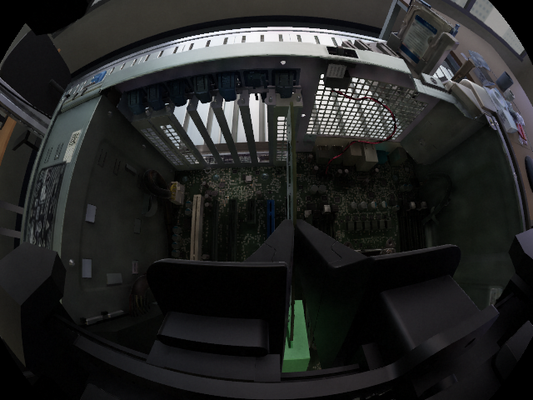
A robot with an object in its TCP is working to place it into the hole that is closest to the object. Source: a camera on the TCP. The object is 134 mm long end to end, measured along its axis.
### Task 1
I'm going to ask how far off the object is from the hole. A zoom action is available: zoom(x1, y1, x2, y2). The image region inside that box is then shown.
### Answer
zoom(170, 110, 450, 390)
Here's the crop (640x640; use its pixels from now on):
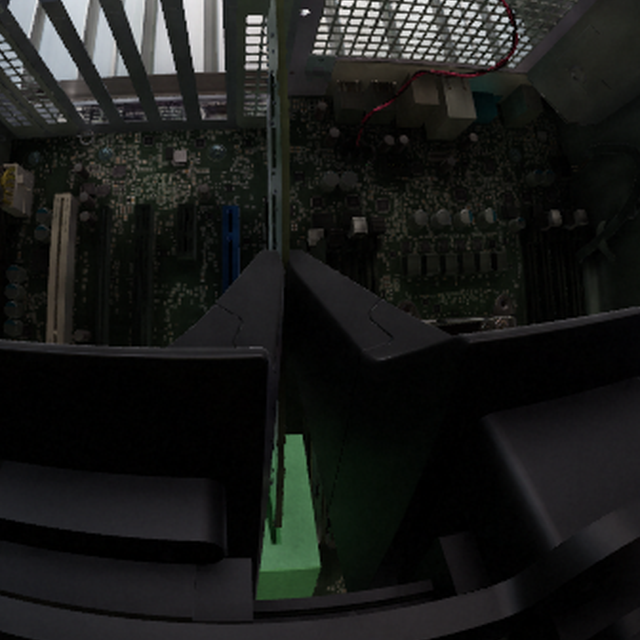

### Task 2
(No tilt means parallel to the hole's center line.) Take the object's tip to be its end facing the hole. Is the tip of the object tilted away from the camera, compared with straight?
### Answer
No

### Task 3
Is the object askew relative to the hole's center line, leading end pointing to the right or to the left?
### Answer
Right

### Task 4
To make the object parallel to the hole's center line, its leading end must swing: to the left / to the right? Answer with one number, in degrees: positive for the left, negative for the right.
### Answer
2

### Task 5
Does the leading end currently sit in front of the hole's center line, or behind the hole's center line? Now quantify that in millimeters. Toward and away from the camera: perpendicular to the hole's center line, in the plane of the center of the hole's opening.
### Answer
In front, 4 mm

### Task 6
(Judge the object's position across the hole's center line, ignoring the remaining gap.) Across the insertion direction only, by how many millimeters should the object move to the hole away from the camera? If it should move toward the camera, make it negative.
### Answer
+4 mm
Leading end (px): x=274, y=493
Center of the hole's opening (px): x=272, y=502
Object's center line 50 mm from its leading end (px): x=278, y=340
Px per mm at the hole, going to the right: 3.2
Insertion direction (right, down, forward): [0.02, 0.94, 0.35]
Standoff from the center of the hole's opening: 11 mm
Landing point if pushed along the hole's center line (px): x=272, y=512
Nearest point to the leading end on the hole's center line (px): x=274, y=483
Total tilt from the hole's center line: 16 degrees
